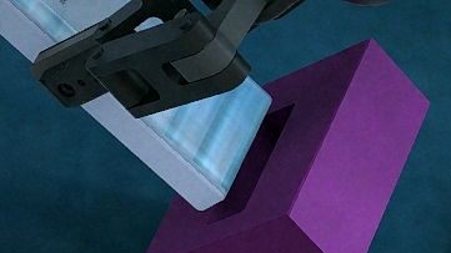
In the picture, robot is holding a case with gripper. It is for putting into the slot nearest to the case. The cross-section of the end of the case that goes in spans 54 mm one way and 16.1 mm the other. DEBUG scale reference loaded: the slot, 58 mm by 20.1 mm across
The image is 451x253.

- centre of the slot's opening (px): (251, 163)
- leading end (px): (238, 155)
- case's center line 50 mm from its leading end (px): (141, 65)
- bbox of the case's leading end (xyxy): [199, 99, 275, 214]
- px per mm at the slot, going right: 2.7
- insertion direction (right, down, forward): [0.64, 0.66, 0.39]
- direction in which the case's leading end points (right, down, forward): [0.69, 0.63, 0.34]
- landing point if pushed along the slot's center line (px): (247, 165)

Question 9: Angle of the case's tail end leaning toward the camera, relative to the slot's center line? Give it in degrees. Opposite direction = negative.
-3

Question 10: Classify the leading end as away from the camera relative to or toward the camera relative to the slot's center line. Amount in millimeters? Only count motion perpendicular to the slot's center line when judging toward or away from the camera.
away, 2 mm

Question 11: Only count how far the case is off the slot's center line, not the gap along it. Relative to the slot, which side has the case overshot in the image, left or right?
Left

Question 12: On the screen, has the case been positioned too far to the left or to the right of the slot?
It has been positioned too far to the left.

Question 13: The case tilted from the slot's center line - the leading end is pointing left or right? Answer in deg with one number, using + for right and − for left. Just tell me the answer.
3

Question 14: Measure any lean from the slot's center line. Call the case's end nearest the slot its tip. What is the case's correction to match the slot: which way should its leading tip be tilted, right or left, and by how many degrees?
Left, 3 degrees
